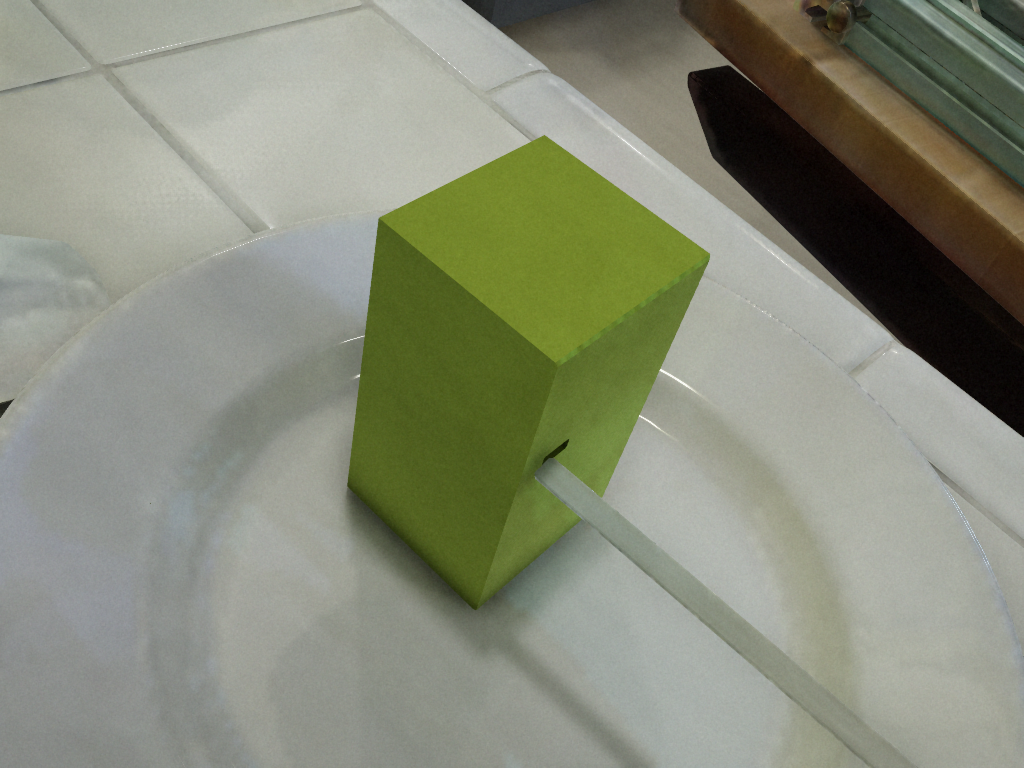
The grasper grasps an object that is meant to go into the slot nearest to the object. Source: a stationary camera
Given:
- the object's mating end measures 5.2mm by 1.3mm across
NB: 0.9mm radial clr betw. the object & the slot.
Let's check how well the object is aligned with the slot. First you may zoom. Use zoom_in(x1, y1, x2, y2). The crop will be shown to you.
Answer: zoom_in(480, 410, 700, 630)
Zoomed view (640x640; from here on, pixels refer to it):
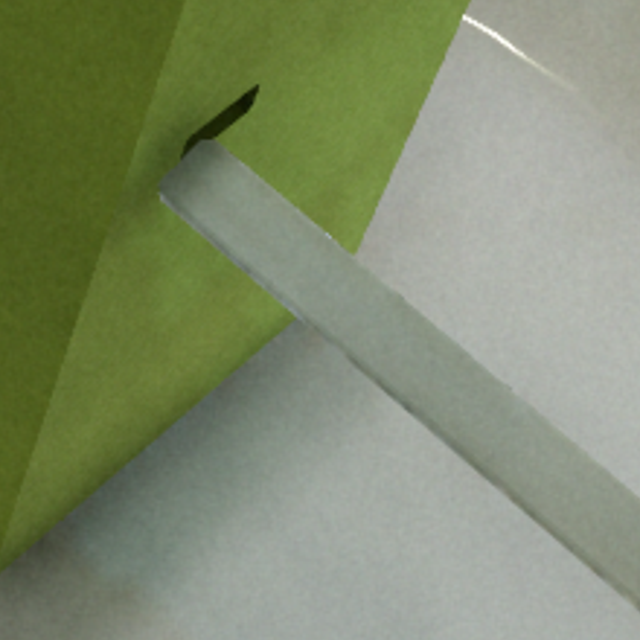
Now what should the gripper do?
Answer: Roll the object 19 degrees clockwise, as seen from its tail end. Shift the object 3.3 mm toward the top of the picture and 5.2 mm away from the viewer. Then push it straight in.
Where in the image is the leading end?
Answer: (180, 163)
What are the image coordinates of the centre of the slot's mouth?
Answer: (219, 123)
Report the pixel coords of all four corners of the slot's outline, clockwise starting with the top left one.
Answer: (187, 138), (262, 80), (251, 109), (177, 167)
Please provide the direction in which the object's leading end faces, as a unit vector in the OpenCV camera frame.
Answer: [-0.72, -0.61, 0.33]
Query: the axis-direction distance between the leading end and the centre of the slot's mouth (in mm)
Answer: 1.3
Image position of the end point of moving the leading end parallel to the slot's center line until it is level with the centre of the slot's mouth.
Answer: (165, 149)
